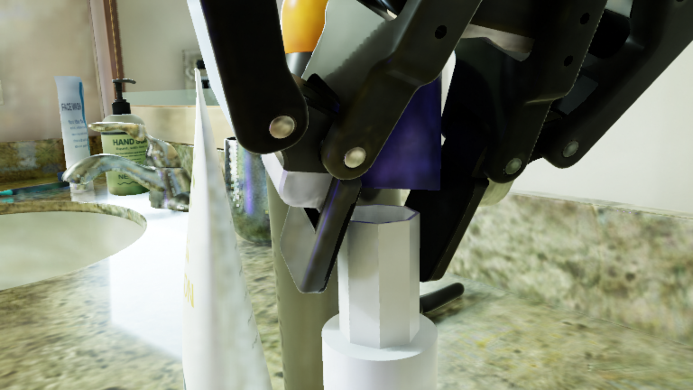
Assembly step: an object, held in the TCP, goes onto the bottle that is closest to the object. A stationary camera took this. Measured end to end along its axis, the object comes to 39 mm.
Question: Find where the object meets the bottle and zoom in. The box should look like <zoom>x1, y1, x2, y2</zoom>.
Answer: <zoom>310, 90, 510, 290</zoom>
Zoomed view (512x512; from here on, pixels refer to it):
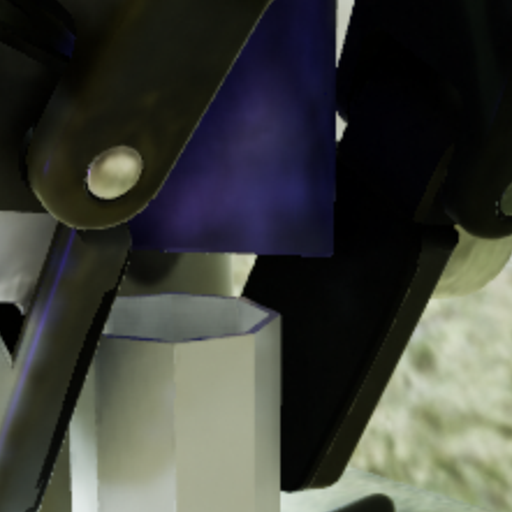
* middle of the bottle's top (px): (173, 315)
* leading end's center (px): (171, 251)
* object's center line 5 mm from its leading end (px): (173, 206)
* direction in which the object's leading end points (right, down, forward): [-0.03, 1.00, 0.01]
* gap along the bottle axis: 7.3 mm
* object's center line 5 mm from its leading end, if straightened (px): (171, 207)
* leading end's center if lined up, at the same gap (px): (172, 250)
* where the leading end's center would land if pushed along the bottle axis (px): (172, 316)

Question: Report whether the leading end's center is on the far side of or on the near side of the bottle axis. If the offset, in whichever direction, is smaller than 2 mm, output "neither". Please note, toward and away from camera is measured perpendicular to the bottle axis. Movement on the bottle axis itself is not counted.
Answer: neither

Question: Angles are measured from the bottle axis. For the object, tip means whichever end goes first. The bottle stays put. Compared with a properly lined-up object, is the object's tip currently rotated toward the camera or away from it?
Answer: The tip is rotated 11° toward the camera.

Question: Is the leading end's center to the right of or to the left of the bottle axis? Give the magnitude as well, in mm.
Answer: left, 0.1 mm

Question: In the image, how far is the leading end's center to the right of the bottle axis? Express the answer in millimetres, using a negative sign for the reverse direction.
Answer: -0.1

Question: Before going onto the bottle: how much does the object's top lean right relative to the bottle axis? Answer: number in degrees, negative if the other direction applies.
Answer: 3

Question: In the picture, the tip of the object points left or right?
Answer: left
